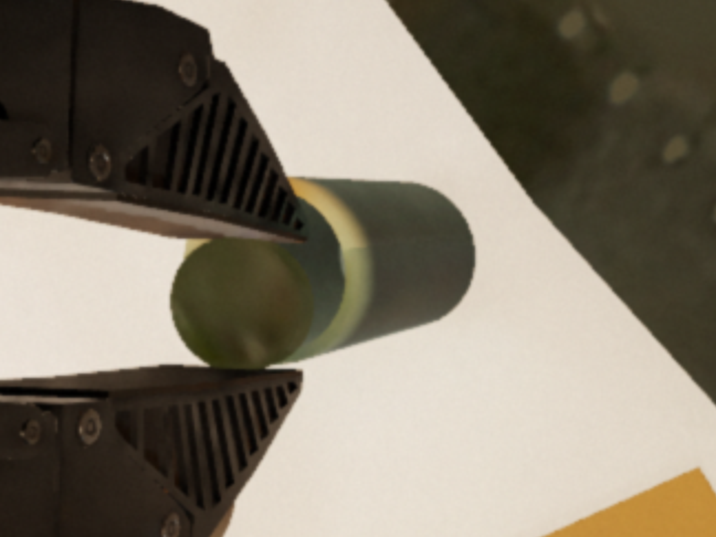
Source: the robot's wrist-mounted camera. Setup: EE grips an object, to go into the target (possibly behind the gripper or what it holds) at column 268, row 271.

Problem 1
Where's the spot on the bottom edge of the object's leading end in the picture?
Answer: (263, 367)
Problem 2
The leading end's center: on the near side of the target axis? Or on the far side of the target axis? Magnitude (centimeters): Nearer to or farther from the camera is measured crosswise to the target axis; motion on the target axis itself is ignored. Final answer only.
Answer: Far side, 0.21 cm
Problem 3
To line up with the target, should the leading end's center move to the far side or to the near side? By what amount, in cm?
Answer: Near side, 0.21 cm
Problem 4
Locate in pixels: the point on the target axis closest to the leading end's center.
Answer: (256, 272)
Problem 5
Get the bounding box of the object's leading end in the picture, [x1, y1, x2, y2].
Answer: [188, 236, 314, 367]
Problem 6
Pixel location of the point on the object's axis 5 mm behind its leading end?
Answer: (238, 304)
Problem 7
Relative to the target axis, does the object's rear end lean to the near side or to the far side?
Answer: Near side
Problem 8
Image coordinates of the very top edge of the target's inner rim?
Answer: (253, 188)
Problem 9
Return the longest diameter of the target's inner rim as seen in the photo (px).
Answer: 167 px
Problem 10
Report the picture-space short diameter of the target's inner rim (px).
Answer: 149 px
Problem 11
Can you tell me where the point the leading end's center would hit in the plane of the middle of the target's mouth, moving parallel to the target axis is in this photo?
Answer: (264, 300)
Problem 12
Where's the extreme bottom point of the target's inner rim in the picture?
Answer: (283, 352)
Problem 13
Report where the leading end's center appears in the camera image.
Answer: (251, 302)
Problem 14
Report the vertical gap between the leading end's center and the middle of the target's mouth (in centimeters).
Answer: 0.44 cm
